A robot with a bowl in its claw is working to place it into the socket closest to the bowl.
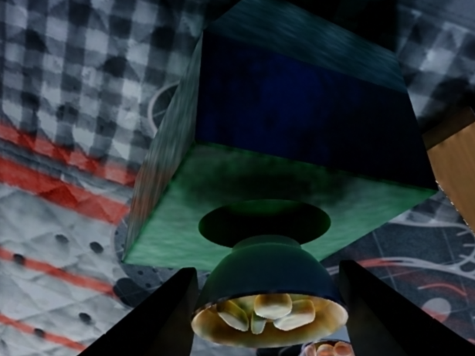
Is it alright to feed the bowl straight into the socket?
No. Tilt the bowl's rear end 8° away from the camera, pivoting on its leading end. Then guide it straight in.
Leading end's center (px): [266, 251]
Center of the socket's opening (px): [264, 227]
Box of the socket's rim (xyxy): [198, 199, 331, 250]
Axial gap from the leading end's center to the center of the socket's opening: 7.3 mm
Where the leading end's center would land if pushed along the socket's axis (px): [265, 228]
